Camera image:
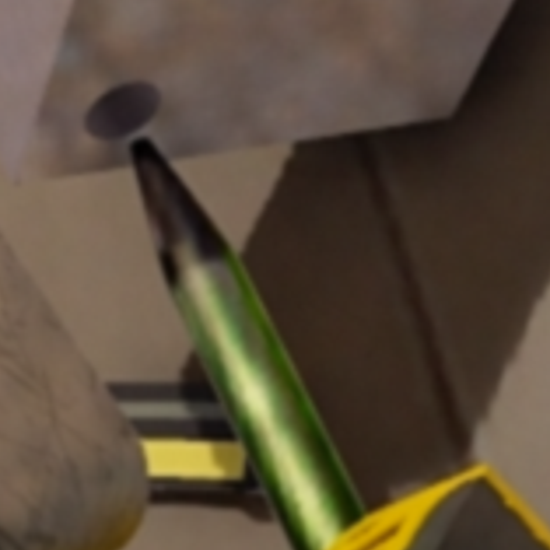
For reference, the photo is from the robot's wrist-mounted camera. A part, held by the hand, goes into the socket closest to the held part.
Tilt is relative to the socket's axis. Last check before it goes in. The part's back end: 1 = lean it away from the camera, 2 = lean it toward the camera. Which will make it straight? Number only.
2
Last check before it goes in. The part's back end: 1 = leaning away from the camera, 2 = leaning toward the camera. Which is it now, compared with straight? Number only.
1
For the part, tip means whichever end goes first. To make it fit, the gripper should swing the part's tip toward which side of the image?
Left
